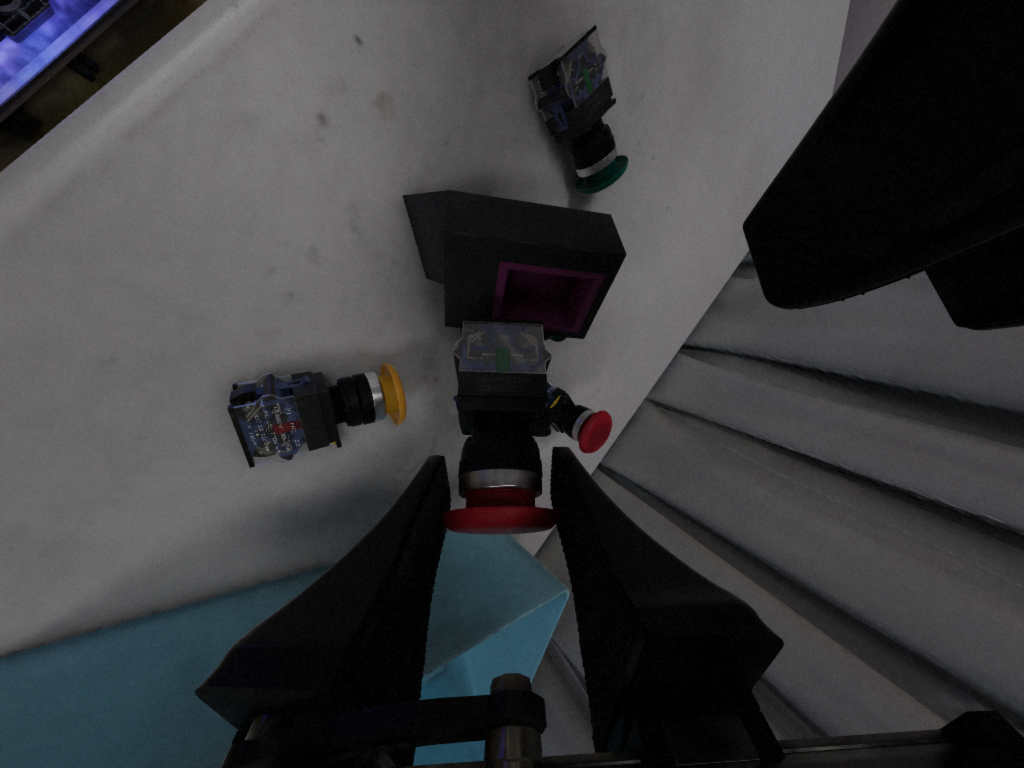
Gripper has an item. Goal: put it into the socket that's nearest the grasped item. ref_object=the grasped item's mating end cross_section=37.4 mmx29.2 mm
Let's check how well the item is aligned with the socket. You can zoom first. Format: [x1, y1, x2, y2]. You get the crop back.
[230, 160, 650, 580]
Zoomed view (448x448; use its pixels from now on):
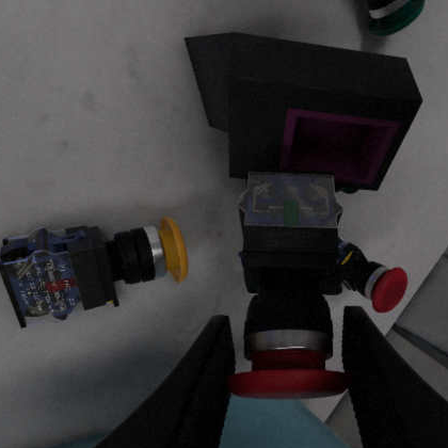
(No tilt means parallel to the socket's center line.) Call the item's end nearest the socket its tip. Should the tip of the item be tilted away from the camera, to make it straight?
Yes
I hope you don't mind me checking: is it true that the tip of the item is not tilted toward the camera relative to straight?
No
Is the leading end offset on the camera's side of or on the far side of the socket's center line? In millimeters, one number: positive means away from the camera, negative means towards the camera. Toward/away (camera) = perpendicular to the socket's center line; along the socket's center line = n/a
+1.3
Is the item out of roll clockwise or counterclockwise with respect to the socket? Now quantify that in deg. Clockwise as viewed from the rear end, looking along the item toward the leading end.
5° counterclockwise
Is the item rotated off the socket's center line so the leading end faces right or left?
Right
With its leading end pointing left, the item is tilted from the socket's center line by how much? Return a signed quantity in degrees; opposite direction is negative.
-2
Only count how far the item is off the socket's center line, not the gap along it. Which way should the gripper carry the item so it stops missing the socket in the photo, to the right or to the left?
It should carry it to the right.
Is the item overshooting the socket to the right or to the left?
left
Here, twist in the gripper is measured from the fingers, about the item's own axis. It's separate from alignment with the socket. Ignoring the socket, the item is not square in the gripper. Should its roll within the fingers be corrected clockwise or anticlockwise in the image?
Anticlockwise
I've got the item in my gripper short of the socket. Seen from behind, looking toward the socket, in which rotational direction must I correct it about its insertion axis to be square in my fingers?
Counter-clockwise
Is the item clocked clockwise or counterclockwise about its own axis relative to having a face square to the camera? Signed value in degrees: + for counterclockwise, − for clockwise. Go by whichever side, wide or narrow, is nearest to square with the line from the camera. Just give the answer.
-2
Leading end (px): (289, 192)
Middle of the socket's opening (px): (334, 150)
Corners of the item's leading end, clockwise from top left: (247, 167), (335, 171), (324, 212), (251, 210)
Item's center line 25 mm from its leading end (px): (289, 246)
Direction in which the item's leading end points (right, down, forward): [-0.01, -0.88, 0.47]
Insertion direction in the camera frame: [-0.03, -0.82, 0.57]
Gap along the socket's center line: 21.2 mm
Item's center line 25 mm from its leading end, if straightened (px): (290, 242)
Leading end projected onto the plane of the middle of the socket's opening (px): (289, 157)
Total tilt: 7°
